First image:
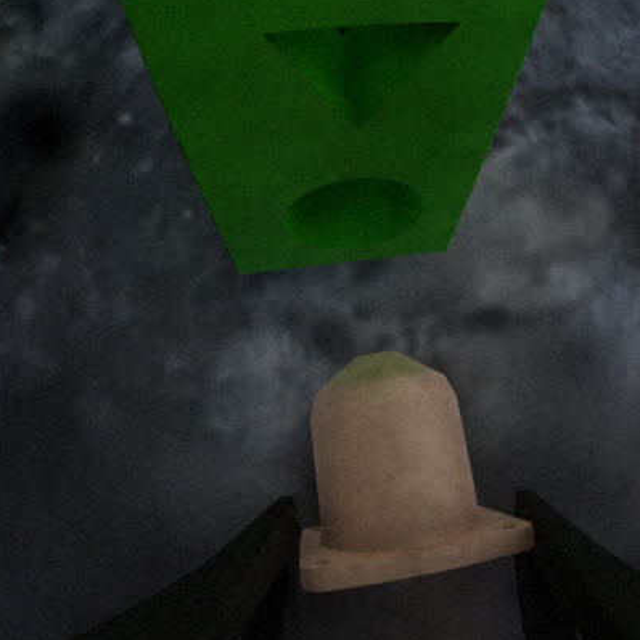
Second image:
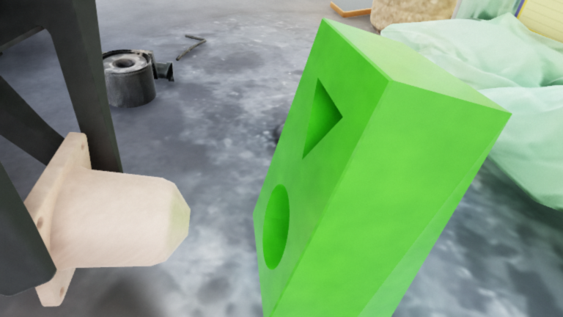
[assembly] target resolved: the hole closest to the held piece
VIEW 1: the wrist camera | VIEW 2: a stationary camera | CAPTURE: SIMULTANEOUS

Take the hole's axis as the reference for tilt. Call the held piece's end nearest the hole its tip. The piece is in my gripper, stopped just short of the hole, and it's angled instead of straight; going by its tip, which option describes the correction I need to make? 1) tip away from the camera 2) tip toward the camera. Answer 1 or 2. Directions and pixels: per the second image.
1
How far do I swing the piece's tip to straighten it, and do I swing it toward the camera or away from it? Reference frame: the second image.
3.2°, away from the camera
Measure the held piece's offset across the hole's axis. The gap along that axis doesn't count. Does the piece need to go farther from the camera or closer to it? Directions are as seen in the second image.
Closer to the camera, by 1.7 mm.
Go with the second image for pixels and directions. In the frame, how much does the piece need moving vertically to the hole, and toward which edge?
2.2 mm, toward the top edge
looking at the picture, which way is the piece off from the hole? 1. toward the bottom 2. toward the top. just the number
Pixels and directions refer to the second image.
1
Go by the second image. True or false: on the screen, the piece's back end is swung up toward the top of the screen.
False
